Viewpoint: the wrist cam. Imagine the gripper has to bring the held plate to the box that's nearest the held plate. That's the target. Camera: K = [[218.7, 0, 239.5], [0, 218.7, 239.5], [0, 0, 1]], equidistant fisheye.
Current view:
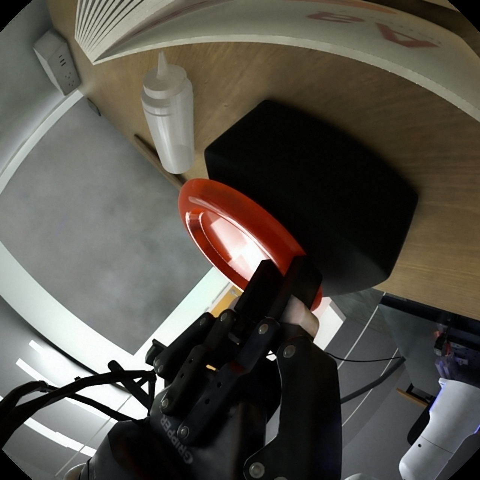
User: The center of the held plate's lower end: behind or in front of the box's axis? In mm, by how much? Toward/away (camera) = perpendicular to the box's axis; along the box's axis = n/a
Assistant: Unclear from this view: somewhere between 5.0 mm in front and 8.0 mm behind. A closer look or another angle would help.
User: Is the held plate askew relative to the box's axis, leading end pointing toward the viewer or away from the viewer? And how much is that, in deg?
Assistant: away, 11°
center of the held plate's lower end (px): (243, 253)
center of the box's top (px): (276, 247)
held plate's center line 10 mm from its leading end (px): (235, 262)
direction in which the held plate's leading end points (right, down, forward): [0.65, -0.66, 0.38]
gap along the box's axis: 22.4 mm
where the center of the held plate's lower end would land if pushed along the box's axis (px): (260, 233)
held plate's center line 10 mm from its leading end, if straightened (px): (236, 263)
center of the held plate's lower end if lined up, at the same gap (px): (260, 267)
